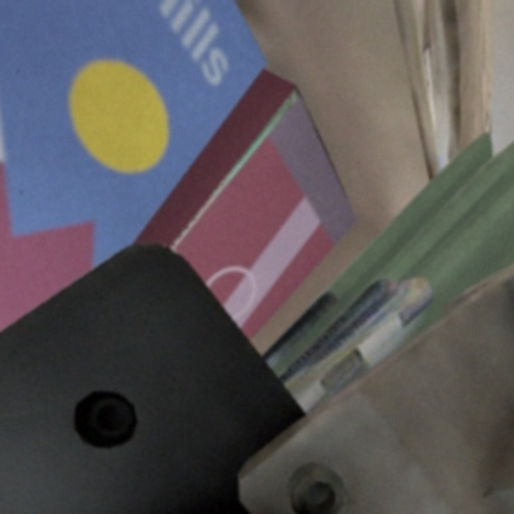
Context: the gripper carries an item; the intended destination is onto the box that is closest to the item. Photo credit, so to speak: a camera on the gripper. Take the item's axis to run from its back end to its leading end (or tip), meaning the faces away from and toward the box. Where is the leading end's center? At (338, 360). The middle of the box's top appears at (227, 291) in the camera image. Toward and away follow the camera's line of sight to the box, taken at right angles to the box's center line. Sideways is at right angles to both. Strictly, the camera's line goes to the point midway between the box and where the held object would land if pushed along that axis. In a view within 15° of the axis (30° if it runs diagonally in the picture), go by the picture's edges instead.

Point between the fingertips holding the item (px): (228, 490)
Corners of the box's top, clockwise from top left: (297, 83), (360, 218), (185, 415), (54, 386)
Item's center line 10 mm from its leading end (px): (351, 372)
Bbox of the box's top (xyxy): [54, 83, 360, 415]
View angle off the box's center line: 45 degrees
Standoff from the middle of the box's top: 81 mm
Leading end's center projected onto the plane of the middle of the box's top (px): (250, 274)
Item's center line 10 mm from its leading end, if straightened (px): (351, 373)
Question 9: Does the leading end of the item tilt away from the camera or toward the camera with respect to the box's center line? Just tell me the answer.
Away
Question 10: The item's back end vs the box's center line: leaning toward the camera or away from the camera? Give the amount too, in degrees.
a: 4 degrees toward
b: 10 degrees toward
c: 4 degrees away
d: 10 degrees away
a
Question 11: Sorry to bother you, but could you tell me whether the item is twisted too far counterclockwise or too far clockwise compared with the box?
Clockwise
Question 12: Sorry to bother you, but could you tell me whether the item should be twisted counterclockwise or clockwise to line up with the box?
Counterclockwise
